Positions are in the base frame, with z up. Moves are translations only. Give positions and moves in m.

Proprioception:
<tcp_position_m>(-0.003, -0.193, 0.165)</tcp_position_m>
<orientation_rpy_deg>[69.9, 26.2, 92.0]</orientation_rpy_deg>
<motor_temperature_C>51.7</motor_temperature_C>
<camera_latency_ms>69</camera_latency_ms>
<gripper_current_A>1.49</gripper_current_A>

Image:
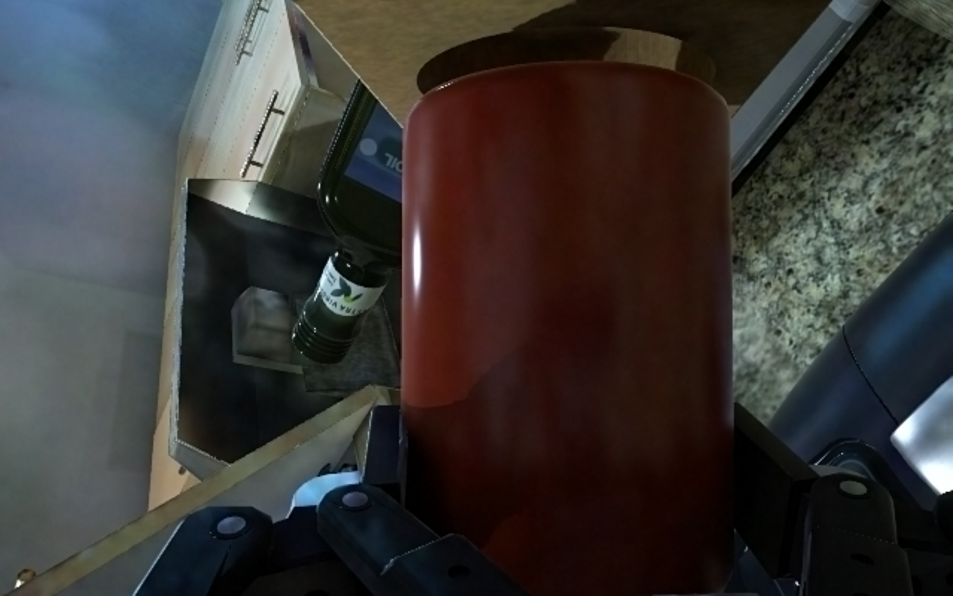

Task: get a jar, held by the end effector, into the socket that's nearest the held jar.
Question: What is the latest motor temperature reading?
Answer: 51.7 C
